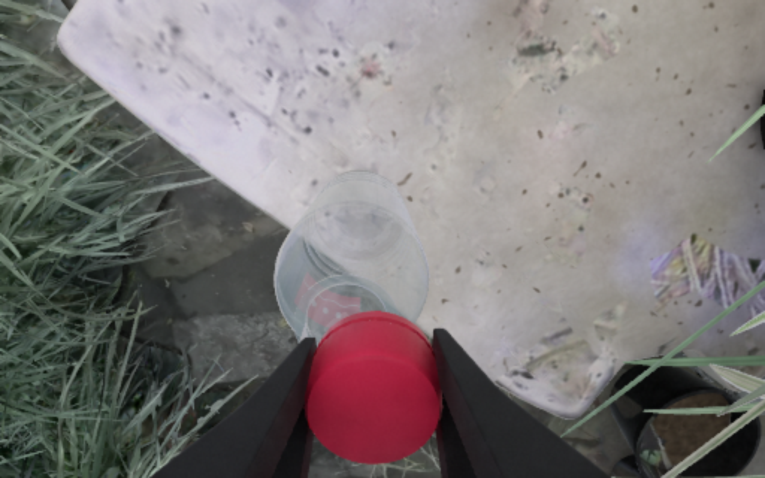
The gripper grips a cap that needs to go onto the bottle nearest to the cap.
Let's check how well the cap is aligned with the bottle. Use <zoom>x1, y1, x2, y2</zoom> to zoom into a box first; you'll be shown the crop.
<zoom>200, 208, 470, 478</zoom>
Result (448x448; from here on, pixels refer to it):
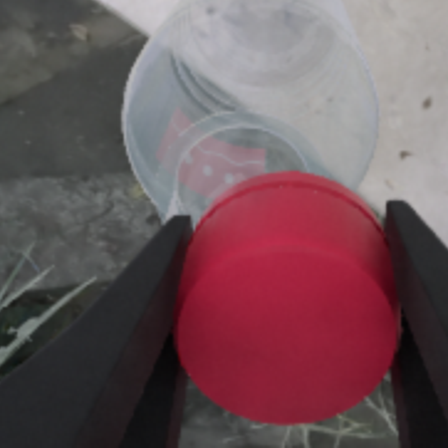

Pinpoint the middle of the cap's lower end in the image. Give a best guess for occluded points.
(288, 260)

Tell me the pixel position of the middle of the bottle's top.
(237, 238)

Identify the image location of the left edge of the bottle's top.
(161, 234)

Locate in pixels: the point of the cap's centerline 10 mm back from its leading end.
(287, 302)

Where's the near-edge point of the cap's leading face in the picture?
(295, 170)

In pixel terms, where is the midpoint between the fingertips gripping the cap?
(288, 236)

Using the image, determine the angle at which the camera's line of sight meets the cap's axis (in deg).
35

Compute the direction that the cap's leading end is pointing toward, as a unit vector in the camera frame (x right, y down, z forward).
[0.00, -0.31, 0.95]

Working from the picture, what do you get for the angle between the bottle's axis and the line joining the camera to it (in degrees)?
30

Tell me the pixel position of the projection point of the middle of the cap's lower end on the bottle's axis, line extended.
(234, 260)

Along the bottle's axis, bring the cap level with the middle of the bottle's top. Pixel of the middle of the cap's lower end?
(288, 238)
